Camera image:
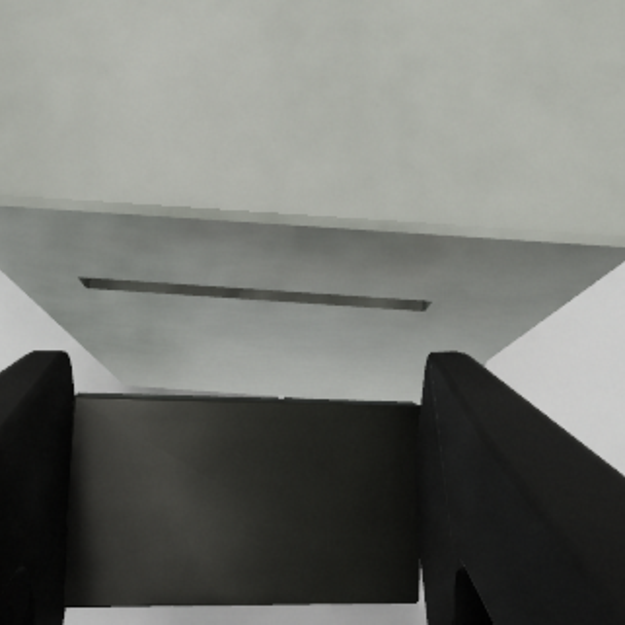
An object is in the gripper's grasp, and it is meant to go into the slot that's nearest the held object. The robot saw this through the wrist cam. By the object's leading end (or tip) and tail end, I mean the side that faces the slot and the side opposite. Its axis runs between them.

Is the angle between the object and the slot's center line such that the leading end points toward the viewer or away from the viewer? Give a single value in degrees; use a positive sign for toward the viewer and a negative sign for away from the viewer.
13

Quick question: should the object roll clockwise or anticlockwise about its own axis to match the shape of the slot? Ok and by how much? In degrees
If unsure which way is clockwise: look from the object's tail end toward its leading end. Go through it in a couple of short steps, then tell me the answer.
Across its leading end, its midline runs from (74, 393) to (418, 403)
Matched to the slot, that would run from (78, 390) to (426, 407)
So it's rolled about 11° clockwise
So: anticlockwise, 11°

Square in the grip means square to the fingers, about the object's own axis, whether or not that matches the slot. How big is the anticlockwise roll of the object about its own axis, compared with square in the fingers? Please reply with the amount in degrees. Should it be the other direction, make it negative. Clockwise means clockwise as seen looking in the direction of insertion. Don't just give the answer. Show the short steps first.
Across its leading end, its midline runs from (74, 393) to (418, 403)
Square in the fingers, that would run from (77, 390) to (426, 406)
So it's rolled about 10° clockwise
So: -10

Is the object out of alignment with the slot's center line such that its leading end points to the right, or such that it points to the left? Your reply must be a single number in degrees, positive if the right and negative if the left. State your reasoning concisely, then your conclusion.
Leading end at (252, 398)
10 mm back along its center line: (245, 530)
If it were straight, that would be at (241, 534)
The difference has a component of 3.5 px to the right
At about 12.96 px/mm, that's 3.5 / 12.96 = 0.3 mm
Its tail end leans asin(0.3 / 10) = 2° that way, so its leading end points to the left
So: -2

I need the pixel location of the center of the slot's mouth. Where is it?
(254, 294)

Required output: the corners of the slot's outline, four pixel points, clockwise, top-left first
(77, 277), (432, 301), (424, 311), (86, 288)

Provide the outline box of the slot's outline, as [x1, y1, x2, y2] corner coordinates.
[77, 277, 432, 311]

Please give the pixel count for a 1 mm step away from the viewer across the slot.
2.8

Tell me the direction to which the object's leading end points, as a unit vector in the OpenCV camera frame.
[0.05, -0.99, 0.16]

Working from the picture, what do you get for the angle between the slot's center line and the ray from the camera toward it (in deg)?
76°

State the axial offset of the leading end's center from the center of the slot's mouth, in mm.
8.5 mm

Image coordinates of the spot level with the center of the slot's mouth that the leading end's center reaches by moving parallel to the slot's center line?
(259, 295)
